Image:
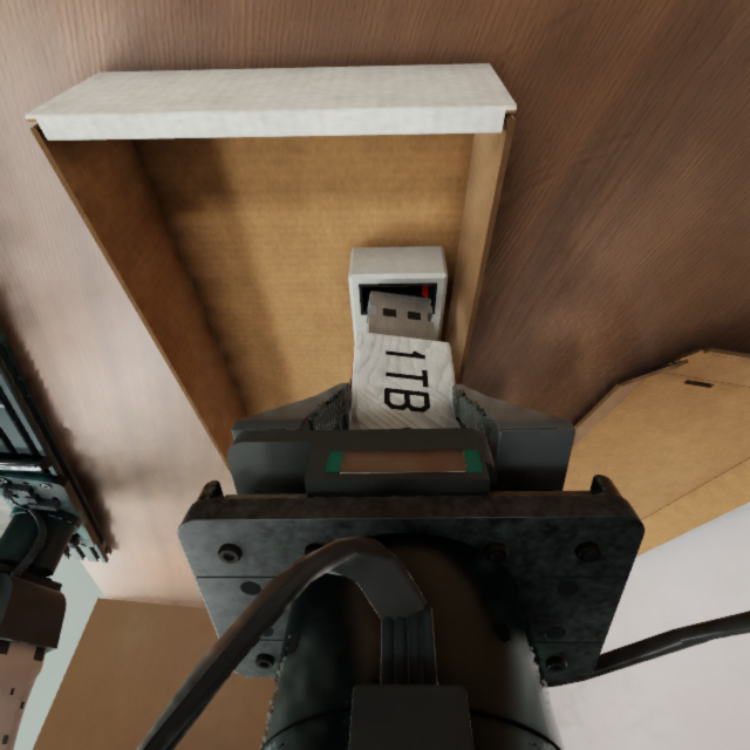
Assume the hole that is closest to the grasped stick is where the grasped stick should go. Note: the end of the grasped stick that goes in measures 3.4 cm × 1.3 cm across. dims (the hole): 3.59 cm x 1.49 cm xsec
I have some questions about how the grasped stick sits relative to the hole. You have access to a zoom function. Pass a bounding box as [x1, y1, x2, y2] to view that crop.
[290, 230, 510, 450]
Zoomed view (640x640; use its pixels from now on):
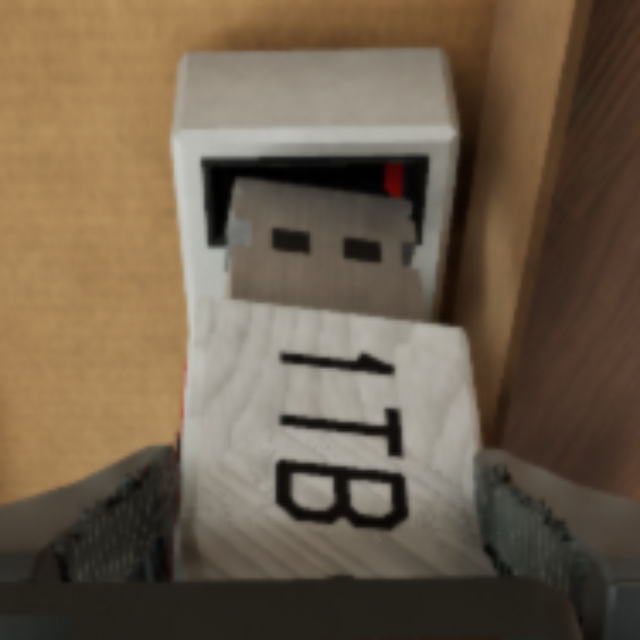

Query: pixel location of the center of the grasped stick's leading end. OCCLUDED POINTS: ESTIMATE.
(317, 210)

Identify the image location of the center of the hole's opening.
(314, 202)

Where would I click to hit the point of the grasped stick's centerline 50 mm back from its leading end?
(323, 401)

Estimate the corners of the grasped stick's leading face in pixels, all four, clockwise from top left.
(236, 172), (410, 195), (394, 245), (227, 223)

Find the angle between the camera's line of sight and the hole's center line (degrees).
39°

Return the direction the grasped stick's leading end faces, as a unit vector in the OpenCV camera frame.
[0.02, -0.75, 0.66]

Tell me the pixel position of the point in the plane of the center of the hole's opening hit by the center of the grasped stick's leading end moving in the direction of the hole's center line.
(317, 202)

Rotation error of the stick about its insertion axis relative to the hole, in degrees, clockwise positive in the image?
+10

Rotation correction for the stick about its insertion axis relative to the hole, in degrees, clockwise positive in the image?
-10

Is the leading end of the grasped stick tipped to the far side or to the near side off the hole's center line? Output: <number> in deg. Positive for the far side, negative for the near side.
0

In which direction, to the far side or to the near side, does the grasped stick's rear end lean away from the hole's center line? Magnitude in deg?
0°

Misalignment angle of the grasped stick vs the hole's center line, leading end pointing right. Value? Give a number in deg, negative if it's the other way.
0

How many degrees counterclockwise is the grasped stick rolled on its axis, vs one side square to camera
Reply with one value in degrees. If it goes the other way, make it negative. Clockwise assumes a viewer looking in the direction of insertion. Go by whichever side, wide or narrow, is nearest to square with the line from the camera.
-12

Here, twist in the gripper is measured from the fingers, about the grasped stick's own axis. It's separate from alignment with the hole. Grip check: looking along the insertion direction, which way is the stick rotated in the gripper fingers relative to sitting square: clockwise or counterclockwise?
Clockwise
